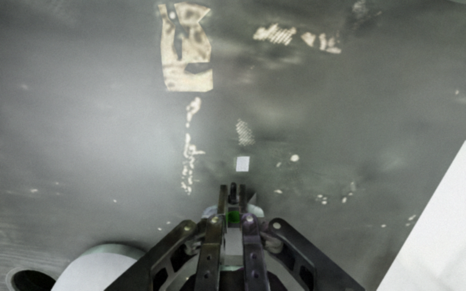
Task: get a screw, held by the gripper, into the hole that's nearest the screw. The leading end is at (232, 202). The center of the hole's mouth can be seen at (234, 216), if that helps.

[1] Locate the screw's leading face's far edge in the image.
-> (232, 198)

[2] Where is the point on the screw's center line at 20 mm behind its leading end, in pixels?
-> (233, 185)

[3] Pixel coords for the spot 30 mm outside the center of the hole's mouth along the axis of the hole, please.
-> (234, 190)

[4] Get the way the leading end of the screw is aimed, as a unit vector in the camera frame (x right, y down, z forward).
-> [-0.02, 0.93, 0.37]

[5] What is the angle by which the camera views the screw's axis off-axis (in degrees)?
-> 50 degrees

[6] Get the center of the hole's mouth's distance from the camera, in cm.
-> 18.6 cm

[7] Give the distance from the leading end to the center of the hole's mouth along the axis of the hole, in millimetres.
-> 15 mm

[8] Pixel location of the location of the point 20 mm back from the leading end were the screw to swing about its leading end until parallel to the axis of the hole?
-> (232, 184)

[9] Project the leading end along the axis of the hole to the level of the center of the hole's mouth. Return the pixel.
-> (233, 215)

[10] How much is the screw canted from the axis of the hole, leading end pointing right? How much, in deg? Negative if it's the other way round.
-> -1

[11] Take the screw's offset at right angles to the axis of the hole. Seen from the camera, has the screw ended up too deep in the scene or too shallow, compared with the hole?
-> Too deep

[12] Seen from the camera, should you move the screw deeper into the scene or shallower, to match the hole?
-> Shallower

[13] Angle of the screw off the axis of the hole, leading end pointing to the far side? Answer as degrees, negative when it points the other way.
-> 4

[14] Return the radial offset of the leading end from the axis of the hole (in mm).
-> 3 mm

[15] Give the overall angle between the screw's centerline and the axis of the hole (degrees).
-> 4 degrees
